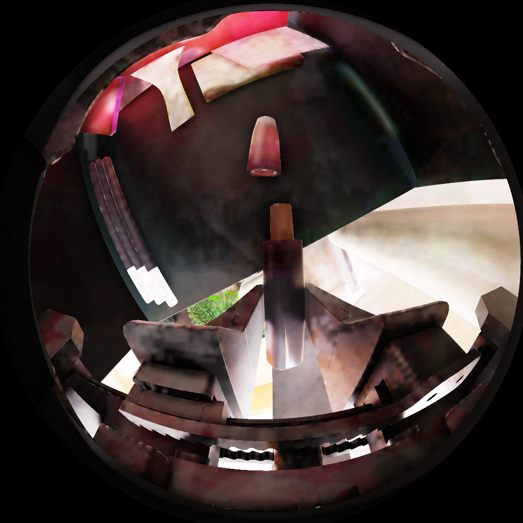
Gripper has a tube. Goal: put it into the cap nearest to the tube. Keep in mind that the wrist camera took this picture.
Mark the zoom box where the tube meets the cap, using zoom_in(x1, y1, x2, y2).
zoom_in(220, 160, 350, 290)
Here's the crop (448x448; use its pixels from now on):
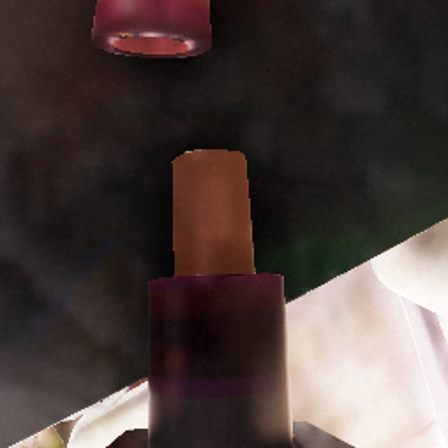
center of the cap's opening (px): [151, 45]
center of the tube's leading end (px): [208, 156]
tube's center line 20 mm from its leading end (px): [215, 282]
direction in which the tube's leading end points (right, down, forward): [-0.05, -1.00, -0.07]
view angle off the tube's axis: 77 deg
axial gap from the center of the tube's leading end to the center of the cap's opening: 18 mm
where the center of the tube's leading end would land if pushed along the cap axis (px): [213, 47]
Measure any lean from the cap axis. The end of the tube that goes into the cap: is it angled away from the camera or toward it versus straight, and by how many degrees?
Away from the camera, 9°
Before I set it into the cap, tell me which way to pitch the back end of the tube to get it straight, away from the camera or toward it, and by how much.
Away from the camera by 9°
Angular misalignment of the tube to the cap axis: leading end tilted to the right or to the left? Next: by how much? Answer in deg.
6 deg left
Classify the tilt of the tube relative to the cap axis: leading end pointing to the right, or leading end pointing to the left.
left
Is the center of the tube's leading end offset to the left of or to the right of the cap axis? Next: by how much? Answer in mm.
10 mm right
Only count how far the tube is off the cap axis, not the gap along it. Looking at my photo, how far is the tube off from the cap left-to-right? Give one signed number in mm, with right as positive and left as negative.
+10 mm
